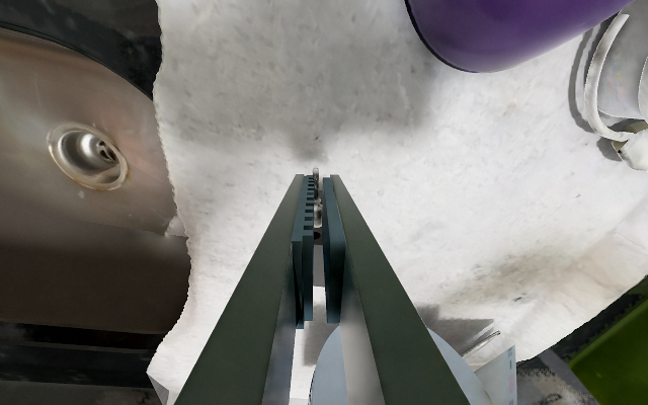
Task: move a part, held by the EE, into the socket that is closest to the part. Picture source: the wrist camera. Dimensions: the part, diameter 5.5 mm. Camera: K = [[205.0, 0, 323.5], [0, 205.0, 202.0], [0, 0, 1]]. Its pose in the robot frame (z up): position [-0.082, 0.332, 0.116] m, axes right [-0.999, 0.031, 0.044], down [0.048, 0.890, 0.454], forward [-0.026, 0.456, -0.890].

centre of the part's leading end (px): [316, 224]
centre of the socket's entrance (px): [314, 235]
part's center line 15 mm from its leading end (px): [316, 196]
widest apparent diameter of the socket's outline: 13 px
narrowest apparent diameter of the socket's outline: 8 px
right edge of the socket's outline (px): [320, 235]
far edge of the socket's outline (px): [313, 231]
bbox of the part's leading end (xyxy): [310, 219, 323, 229]
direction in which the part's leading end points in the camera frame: [0.00, 0.79, 0.61]
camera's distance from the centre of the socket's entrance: 10.1 cm
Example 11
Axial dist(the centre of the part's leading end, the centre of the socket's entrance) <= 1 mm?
no
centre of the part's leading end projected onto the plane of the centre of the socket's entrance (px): [318, 244]
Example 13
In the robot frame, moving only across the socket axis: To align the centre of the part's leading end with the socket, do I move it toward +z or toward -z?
-z
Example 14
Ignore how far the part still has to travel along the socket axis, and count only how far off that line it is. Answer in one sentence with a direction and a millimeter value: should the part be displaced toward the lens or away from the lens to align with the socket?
It should be displaced 7.0 mm away from the lens.
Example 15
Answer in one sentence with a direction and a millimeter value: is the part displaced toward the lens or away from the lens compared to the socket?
It is displaced 7.0 mm toward the lens.
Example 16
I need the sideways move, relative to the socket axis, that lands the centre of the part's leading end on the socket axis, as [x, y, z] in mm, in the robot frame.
[1.8, 0.0, -6.9]
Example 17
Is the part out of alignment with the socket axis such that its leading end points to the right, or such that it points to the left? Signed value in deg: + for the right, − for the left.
-1.1
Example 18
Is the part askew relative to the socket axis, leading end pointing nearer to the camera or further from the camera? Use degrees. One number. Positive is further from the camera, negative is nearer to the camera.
10.5
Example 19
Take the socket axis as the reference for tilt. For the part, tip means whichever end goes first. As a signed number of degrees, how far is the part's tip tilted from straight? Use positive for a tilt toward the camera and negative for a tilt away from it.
-10.5°
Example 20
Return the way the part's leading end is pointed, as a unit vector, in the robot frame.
[0.02, 0.98, -0.18]
